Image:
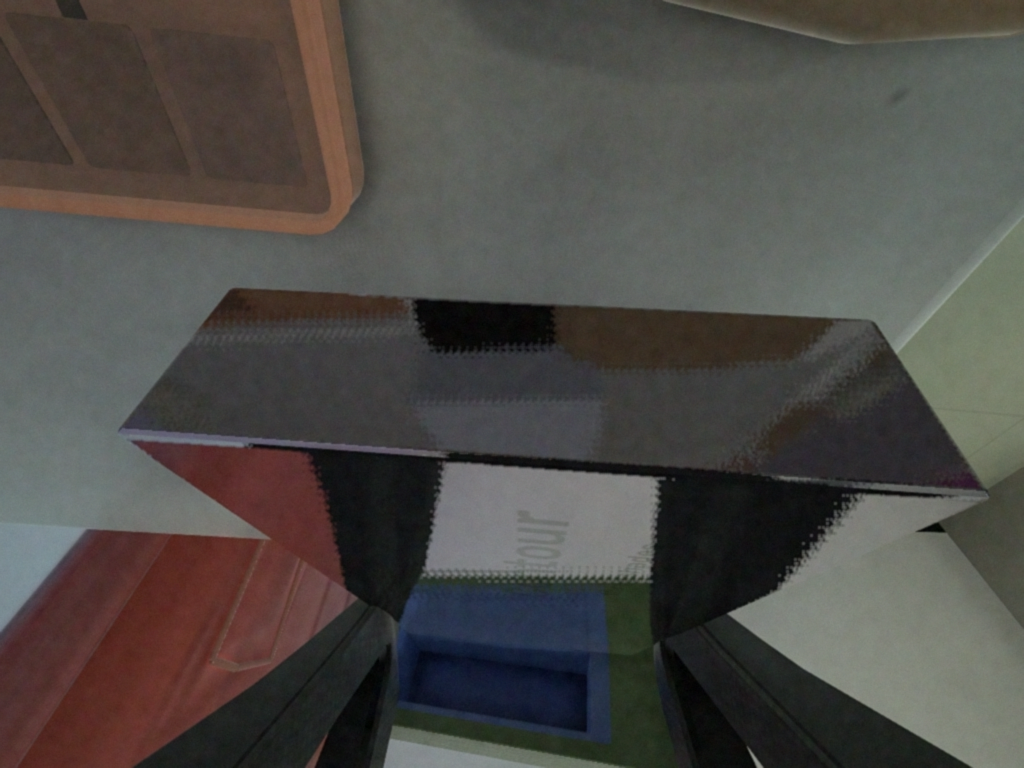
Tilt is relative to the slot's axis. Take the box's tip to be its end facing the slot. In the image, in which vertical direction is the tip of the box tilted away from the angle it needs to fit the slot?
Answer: Up
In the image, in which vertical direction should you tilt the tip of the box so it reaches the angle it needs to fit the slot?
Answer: Down
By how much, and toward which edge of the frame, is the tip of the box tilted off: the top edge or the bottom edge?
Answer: 9° toward the top edge
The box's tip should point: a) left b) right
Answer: b
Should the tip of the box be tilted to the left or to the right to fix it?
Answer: The tip should be tilted to the right.
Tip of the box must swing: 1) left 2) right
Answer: 2
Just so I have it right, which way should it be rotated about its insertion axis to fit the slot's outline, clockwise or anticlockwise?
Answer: Clockwise
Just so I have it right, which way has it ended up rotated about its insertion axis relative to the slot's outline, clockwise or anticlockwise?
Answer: Anticlockwise
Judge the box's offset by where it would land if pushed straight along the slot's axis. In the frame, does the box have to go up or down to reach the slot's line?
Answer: It has to go down in the frame.
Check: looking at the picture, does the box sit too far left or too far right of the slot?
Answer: Too far right
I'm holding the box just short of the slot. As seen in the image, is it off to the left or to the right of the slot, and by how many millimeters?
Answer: To the right, 12.2 mm
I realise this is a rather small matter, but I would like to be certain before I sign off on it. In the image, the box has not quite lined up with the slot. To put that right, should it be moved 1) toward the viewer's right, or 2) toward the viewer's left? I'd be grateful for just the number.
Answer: 2
